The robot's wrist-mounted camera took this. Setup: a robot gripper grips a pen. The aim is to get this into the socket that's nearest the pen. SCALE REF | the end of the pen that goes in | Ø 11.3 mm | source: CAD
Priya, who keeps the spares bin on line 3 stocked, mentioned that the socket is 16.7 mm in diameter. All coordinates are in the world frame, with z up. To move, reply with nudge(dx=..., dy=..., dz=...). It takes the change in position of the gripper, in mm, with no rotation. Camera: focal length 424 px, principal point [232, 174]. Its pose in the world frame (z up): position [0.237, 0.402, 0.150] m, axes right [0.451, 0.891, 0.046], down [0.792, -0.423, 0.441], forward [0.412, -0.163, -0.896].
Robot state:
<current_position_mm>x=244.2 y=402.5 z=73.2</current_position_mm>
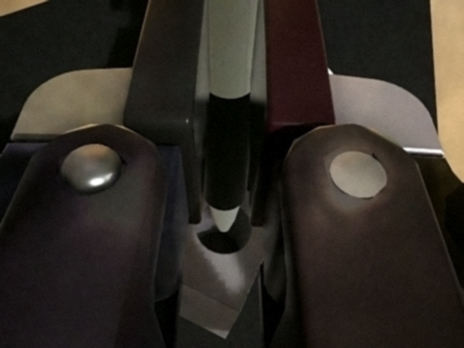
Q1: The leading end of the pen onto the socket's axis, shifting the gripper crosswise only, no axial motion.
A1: nudge(dx=-0.1, dy=0.2, dz=-0.2)

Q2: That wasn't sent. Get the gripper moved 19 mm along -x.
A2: nudge(dx=-19.0, dy=0.0, dz=0.0)
